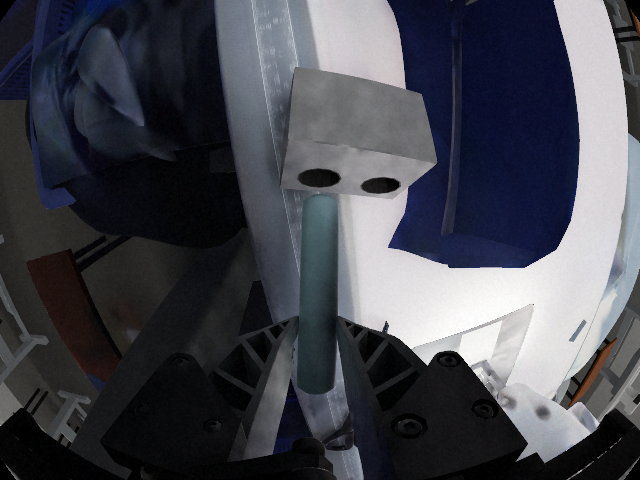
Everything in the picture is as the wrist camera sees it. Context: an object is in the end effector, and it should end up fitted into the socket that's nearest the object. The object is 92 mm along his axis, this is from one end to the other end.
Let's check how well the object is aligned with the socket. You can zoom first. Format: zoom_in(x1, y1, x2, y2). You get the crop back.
zoom_in(220, 120, 450, 350)
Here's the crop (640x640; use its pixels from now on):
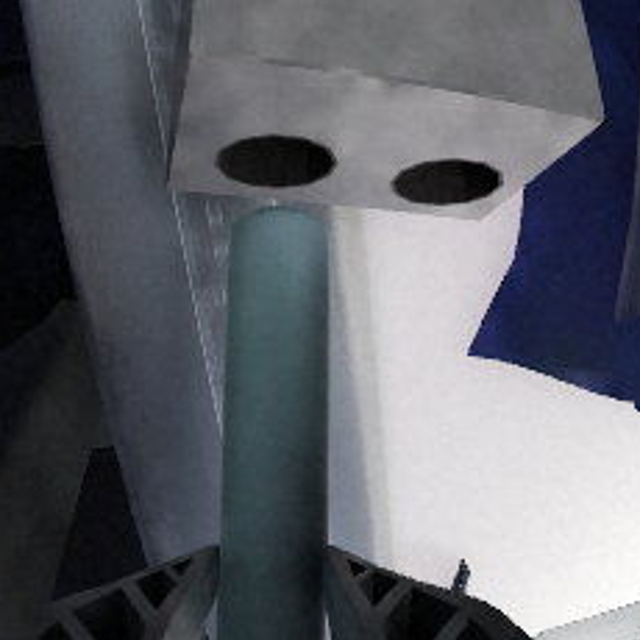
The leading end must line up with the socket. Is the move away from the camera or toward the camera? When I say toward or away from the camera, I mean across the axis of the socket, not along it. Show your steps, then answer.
Leading end at [279, 218], socket at [276, 163]
Gap along the axis ≈ 8.4 mm
Pushed straight in, it lands at [280, 175]
Its miss has a component of 11.8 px away from the camera
Scale that way ≈ 2.45 px/mm
Offset = 11.8 / 2.45 = 4.8 mm
=> Toward
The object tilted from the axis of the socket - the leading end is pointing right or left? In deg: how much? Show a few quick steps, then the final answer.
Leading end at [279, 218]
50 mm back along its center line: [272, 506]
If it were straight, that would be at [276, 506]
The difference has a component of 4.1 px left
At about 6.13 px/mm, that's 4.1 / 6.13 = 0.7 mm
Its rear end leans asin(0.7 / 50) = 1° that way, so its leading end points right
=> Right, 1°
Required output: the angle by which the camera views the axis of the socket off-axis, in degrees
64°
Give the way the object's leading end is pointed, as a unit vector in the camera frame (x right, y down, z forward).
[0.02, -0.97, 0.23]
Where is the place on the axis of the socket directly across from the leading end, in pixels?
[275, 207]
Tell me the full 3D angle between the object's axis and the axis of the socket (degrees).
1°
